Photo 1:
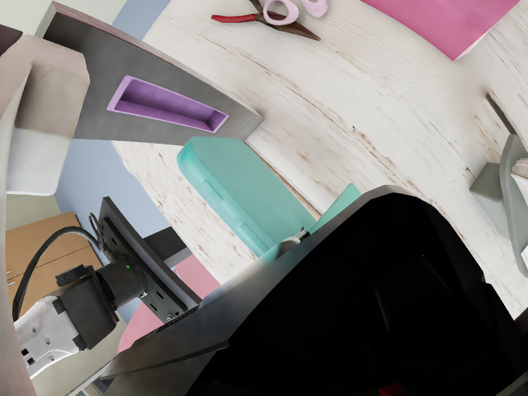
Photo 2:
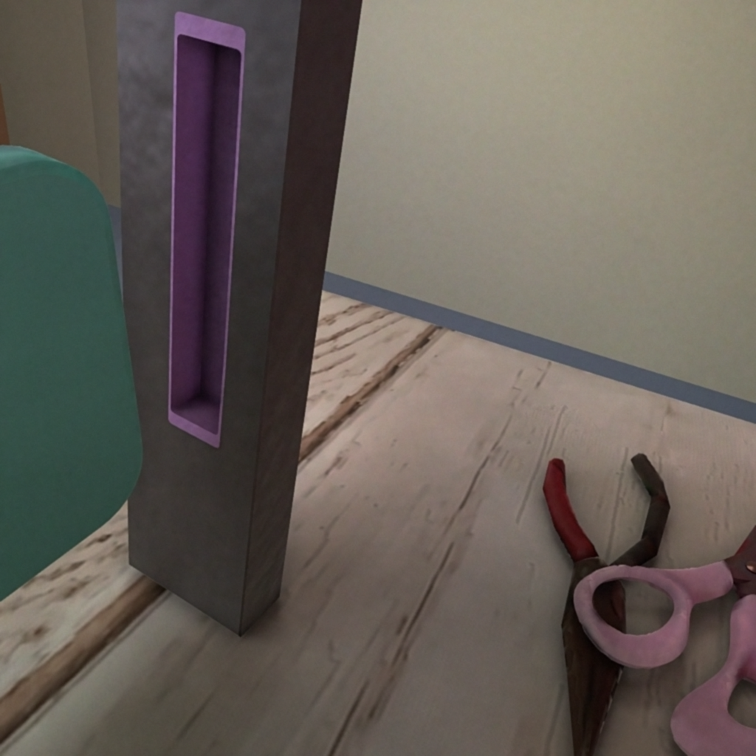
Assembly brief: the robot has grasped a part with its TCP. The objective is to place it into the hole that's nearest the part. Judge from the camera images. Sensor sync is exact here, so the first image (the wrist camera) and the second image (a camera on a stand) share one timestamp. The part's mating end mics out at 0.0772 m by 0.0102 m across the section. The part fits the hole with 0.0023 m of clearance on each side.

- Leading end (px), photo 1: (213, 143)
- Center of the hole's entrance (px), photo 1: (183, 111)
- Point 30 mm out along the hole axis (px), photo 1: (219, 150)
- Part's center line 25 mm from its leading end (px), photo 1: (244, 177)
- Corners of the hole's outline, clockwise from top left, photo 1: (132, 77), (227, 115), (213, 131), (113, 109)
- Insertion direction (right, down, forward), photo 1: [-0.67, -0.73, 0.10]
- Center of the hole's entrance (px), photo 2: (200, 260)
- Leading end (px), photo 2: (112, 339)
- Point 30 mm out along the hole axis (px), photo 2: (78, 304)
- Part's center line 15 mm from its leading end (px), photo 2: (44, 375)
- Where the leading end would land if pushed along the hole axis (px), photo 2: (184, 309)
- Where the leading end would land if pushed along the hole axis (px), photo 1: (192, 120)
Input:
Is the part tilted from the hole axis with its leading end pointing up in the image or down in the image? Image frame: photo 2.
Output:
Up
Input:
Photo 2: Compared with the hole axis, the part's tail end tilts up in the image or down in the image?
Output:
Down
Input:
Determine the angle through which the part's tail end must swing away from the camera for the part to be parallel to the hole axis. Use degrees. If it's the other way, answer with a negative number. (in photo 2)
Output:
-6
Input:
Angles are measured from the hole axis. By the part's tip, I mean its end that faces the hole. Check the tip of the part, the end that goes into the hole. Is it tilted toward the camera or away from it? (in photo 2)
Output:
Toward the camera
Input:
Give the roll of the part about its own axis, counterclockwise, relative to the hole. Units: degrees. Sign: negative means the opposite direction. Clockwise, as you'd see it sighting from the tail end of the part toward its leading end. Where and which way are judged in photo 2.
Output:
0
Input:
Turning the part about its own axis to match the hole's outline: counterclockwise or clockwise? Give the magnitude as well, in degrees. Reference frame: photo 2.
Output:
0°
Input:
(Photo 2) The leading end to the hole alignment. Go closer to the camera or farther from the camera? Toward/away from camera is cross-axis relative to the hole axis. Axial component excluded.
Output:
Closer
